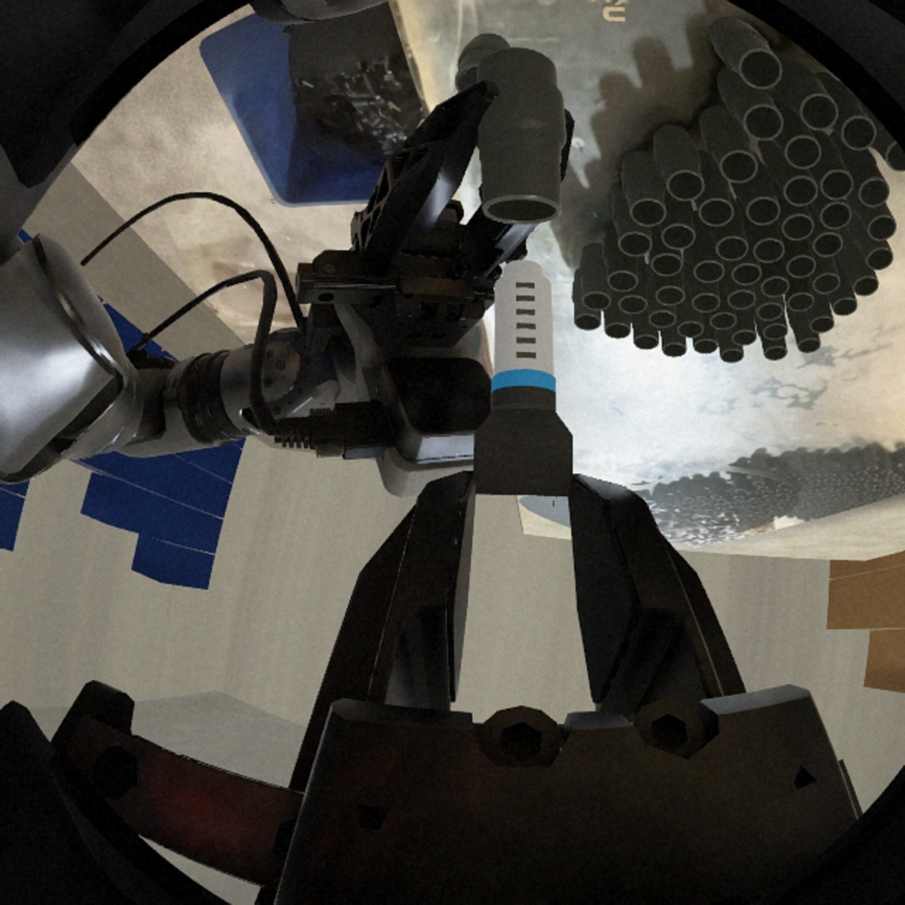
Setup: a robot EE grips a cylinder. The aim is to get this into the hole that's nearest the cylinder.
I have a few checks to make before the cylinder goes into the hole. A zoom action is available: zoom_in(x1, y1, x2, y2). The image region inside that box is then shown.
zoom_in(340, 190, 700, 550)
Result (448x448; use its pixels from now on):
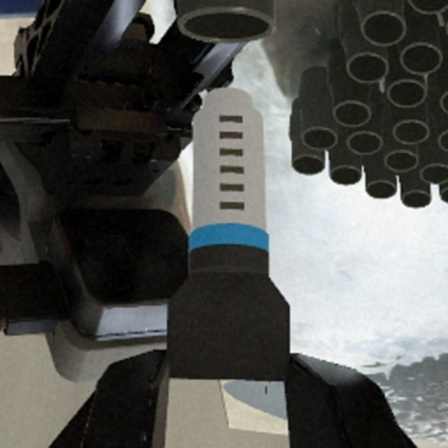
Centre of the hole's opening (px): (226, 28)
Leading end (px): (227, 99)
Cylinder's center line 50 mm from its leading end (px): (228, 337)
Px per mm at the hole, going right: 4.7
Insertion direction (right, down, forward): [0.00, -0.98, -0.19]
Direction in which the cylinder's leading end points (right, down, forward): [0.04, -0.99, 0.11]
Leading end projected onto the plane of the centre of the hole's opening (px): (226, 29)
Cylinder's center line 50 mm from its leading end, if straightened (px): (224, 333)
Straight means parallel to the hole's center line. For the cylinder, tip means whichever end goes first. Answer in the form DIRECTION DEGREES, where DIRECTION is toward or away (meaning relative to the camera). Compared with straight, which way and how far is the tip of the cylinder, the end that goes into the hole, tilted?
away 17
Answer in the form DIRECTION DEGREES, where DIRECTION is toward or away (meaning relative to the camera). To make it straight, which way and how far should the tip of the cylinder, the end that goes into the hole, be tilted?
toward 17
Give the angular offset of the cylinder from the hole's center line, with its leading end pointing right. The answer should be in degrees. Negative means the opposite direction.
-1
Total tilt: 17°
